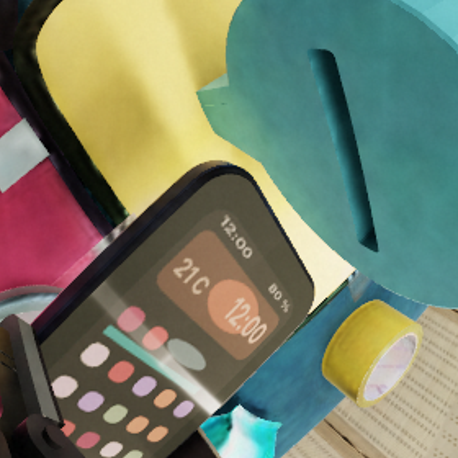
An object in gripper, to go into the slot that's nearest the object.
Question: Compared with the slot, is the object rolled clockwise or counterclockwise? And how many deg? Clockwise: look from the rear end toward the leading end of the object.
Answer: Clockwise, 1 deg
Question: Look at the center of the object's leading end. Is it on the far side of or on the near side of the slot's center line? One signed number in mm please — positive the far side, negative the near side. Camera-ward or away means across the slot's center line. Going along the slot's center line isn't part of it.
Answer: 11.8
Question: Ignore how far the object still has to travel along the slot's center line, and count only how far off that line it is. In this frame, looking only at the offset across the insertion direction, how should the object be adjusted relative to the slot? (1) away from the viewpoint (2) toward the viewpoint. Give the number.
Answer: 2
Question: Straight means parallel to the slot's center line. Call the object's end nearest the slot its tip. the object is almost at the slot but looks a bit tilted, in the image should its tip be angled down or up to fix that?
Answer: its tip should be angled down.
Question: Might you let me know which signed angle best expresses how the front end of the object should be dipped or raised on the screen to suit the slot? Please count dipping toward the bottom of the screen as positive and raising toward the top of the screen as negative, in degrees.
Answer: +6°
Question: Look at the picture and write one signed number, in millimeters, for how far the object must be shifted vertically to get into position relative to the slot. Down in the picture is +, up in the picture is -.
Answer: -2.8 mm
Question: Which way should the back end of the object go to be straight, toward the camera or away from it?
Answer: Toward the camera, by 4°.
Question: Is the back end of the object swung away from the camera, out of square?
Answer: Yes
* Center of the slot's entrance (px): [350, 164]
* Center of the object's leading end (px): [282, 232]
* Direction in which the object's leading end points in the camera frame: [0.69, -0.69, 0.21]
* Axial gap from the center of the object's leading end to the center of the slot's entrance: 30.7 mm
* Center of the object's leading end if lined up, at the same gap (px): [286, 218]
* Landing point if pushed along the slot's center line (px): [342, 181]
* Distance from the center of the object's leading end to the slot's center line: 12.1 mm
